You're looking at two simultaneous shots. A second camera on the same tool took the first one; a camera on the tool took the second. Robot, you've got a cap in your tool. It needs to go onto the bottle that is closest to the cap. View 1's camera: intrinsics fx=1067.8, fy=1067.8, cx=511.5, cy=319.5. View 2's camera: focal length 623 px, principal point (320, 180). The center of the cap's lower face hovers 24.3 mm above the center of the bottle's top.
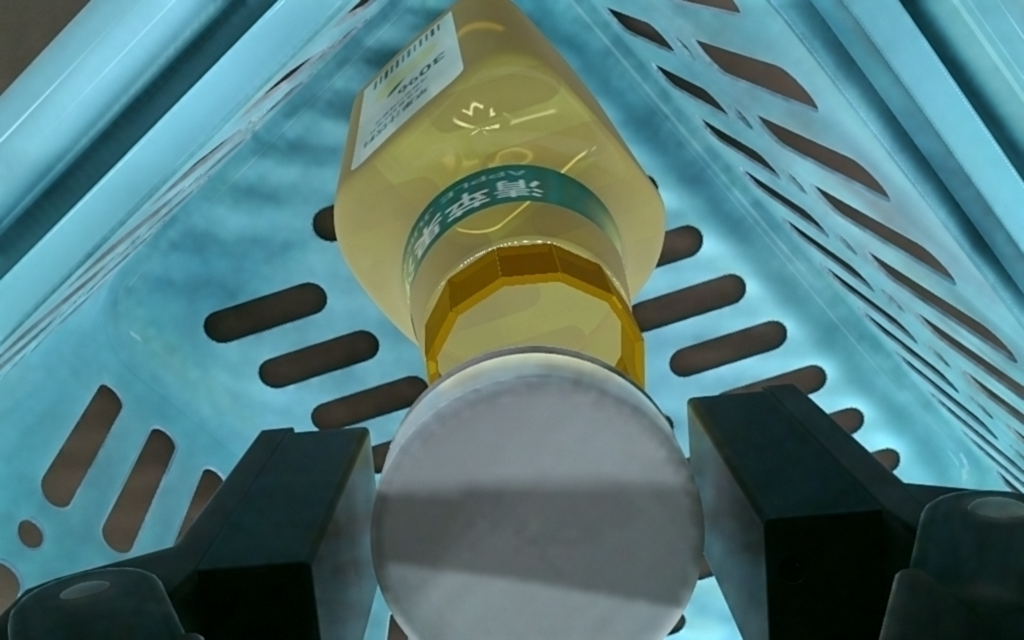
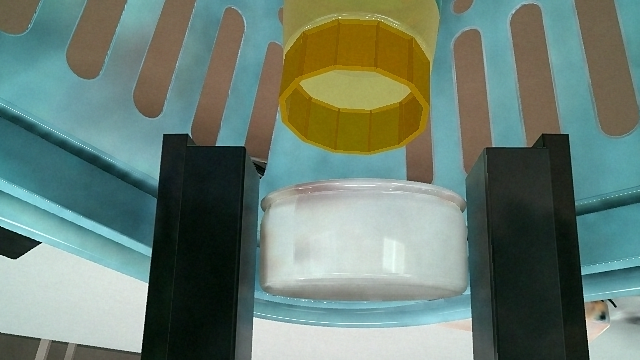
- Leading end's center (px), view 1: (534, 494)
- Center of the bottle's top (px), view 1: (537, 375)
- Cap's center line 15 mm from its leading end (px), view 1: (537, 536)
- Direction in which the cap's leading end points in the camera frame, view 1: [0.00, -0.16, 0.99]
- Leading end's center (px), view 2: (362, 204)
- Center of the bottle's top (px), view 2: (353, 114)
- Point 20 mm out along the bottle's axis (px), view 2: (347, 194)
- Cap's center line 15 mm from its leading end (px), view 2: (362, 283)
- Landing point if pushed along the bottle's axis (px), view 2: (368, 103)
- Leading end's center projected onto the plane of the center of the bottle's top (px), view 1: (517, 404)
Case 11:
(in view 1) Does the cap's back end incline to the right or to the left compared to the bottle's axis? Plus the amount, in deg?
Left, 2°
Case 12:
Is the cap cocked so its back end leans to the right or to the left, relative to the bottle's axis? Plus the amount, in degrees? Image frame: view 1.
Left, 2°
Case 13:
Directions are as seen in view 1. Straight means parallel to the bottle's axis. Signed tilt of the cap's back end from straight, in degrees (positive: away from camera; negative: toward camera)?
-15°
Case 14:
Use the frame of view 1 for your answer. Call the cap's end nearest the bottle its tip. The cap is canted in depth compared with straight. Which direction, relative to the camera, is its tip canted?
Away from the camera
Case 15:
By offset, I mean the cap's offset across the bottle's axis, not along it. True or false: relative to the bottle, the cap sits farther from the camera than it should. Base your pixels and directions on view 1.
True
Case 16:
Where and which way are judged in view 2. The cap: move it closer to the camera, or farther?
Farther
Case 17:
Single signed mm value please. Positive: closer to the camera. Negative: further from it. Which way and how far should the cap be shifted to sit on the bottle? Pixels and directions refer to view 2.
-4.5
